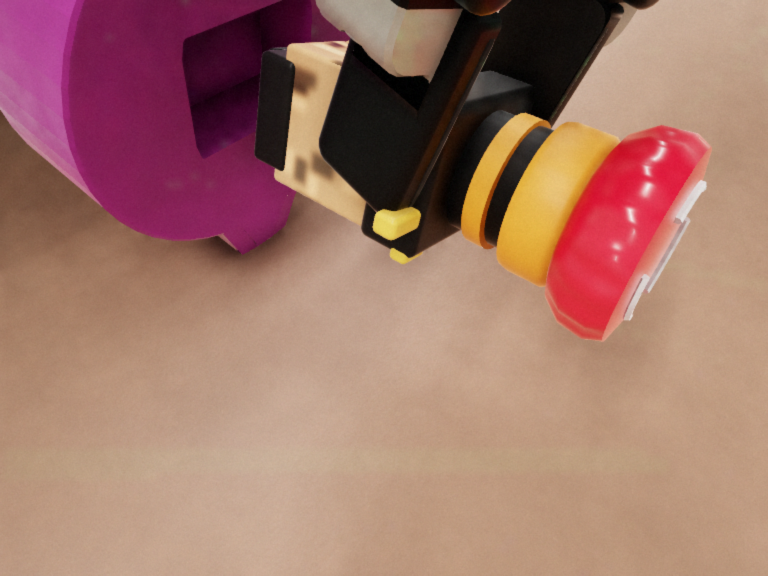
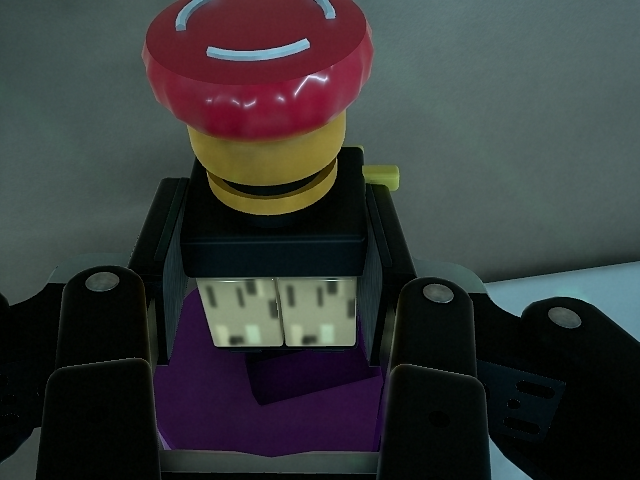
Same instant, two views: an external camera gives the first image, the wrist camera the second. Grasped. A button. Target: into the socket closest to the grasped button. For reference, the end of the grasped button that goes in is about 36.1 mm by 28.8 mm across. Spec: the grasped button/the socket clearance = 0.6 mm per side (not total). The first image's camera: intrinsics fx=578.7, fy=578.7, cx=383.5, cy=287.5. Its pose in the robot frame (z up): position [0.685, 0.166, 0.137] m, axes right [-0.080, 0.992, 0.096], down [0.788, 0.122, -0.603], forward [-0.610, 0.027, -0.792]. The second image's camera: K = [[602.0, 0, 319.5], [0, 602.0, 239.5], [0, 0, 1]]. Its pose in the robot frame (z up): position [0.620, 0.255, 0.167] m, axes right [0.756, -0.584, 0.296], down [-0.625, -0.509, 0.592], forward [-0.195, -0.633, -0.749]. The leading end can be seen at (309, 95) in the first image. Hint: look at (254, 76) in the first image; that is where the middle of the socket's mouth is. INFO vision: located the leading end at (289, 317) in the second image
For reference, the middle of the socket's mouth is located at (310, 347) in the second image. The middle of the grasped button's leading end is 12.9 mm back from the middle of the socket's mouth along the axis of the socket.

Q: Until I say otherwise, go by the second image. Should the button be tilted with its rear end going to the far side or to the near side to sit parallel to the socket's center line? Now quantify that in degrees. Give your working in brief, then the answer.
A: If it were straight, the button would be seen about 44° from end-on
It's seen about 37° from end-on
Its rear end leans 44 - 37 = 7° to the near side, so its leading end points to the far side
Answer: 7° to the far side
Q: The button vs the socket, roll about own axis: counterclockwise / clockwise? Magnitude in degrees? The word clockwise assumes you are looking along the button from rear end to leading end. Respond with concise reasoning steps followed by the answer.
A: Across its leading end, its midline runs from (223, 317) to (355, 317)
Matched to the socket, that would run from (223, 333) to (352, 301)
So it's rolled about 17° clockwise
Answer: 17° clockwise
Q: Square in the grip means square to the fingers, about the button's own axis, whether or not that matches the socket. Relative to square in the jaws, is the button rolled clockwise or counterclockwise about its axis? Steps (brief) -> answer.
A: Across its leading end, its midline runs from (223, 317) to (355, 317)
Square in the fingers, that would run from (223, 320) to (355, 314)
So it's rolled about 3° clockwise
Answer: Clockwise
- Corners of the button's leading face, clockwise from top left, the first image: (256, 47), (365, 41), (349, 132), (248, 156)
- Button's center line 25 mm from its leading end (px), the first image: (395, 133)
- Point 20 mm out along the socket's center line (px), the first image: (317, 115)
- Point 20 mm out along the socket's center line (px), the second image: (306, 296)
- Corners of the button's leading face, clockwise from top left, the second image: (228, 284), (354, 283), (356, 353), (217, 354)
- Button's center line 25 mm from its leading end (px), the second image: (282, 254)
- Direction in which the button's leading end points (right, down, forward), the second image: [0.03, 0.69, 0.72]
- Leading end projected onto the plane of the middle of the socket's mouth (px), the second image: (292, 349)
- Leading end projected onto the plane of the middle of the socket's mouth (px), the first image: (271, 71)
